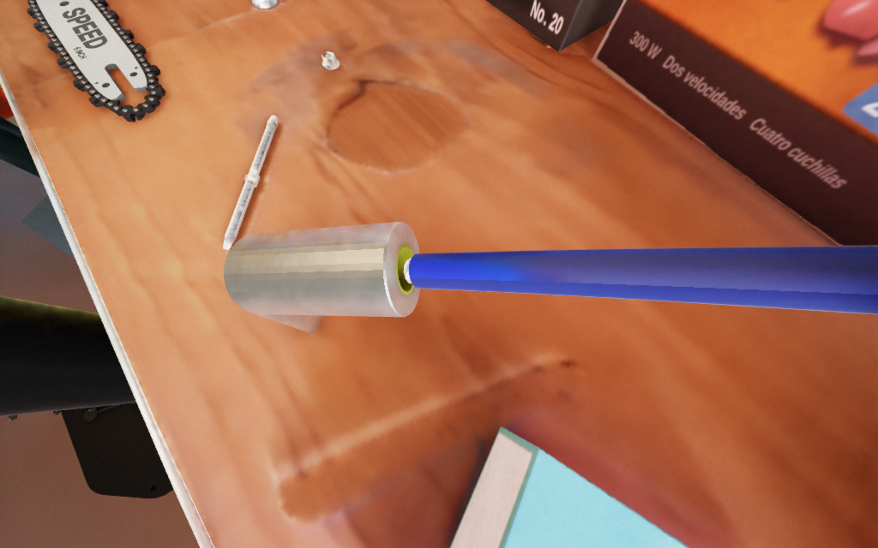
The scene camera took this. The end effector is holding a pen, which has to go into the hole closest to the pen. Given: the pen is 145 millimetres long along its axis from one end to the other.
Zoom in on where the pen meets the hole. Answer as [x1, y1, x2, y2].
[340, 180, 540, 380]
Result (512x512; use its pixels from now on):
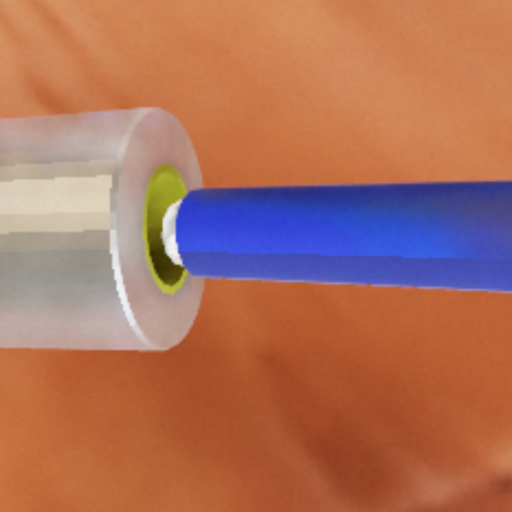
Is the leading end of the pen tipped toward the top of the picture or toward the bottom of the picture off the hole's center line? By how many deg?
2° up
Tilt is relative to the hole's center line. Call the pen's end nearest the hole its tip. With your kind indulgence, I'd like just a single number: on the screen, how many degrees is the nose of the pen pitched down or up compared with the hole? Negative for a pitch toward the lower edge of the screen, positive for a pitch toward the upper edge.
+2°
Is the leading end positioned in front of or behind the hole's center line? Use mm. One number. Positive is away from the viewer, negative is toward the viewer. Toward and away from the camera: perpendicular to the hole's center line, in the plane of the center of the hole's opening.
-5.5
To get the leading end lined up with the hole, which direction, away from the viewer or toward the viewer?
Away
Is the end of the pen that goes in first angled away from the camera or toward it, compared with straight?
away
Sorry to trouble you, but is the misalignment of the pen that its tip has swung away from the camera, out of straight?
Yes
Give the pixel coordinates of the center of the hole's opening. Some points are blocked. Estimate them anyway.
[169, 229]
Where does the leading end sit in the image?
[180, 232]
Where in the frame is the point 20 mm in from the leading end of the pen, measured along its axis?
[359, 236]
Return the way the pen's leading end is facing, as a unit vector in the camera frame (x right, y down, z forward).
[-0.88, -0.02, 0.48]
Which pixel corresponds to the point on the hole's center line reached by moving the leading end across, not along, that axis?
[197, 228]
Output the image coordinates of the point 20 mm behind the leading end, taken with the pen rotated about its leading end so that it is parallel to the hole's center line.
[370, 227]
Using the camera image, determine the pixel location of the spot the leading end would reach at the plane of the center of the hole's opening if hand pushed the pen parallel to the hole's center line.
[150, 233]
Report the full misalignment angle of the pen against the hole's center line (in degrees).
14
